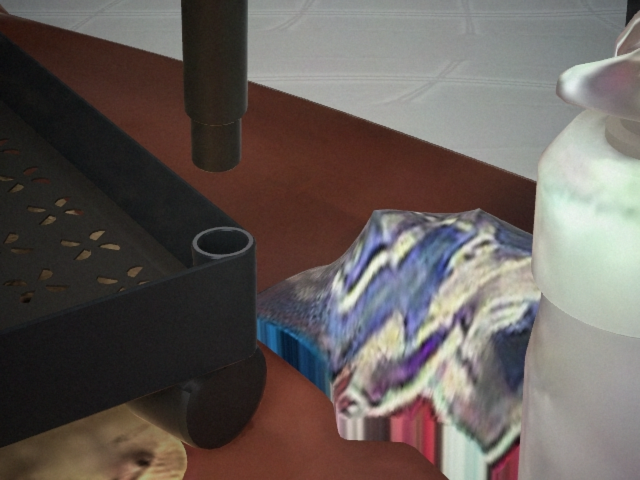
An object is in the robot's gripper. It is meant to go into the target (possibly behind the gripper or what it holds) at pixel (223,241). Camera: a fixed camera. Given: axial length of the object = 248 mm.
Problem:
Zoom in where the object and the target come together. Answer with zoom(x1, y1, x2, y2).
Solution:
zoom(80, 0, 390, 310)
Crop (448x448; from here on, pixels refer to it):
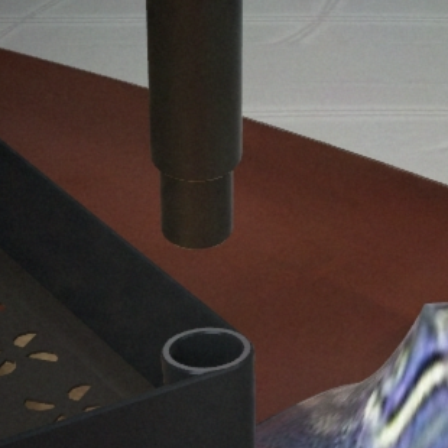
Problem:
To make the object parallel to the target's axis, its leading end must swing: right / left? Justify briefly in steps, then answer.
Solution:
Leading end at (196, 229)
30 mm back along its center line: (195, 96)
If it were straight, that would be at (187, 81)
The difference has a component of 6.8 px right
At about 5.54 px/mm, that's 6.8 / 5.54 = 1.2 mm
Its upper end leans asin(1.2 / 30) = 2° that way, so its leading end points left
Final answer: right
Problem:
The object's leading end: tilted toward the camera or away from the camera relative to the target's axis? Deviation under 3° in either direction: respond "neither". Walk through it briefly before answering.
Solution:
If it were straight, the object would be seen about 64° from end-on
It's seen about 52° from end-on
Its upper end leans 64 - 52 = 12° toward the camera, so its leading end points away from the camera
Final answer: away
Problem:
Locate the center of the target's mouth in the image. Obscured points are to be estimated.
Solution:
(206, 349)
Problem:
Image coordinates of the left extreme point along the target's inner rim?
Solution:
(170, 351)
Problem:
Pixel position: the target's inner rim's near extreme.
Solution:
(207, 367)
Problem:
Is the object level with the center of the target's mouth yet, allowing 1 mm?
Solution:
no
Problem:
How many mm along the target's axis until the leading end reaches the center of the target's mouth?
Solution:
26.2 mm
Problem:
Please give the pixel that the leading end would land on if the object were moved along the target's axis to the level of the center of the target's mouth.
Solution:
(204, 350)
